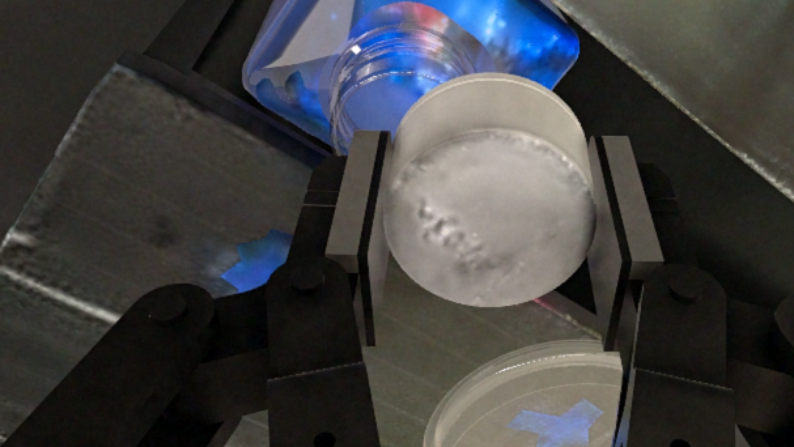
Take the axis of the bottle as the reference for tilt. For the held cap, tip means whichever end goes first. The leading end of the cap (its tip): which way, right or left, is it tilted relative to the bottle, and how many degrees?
Right, 6.3°
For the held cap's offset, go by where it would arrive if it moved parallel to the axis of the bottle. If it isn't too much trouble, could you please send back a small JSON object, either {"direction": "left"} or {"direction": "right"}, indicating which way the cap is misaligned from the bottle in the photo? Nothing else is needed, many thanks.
{"direction": "right"}
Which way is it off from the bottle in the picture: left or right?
Right
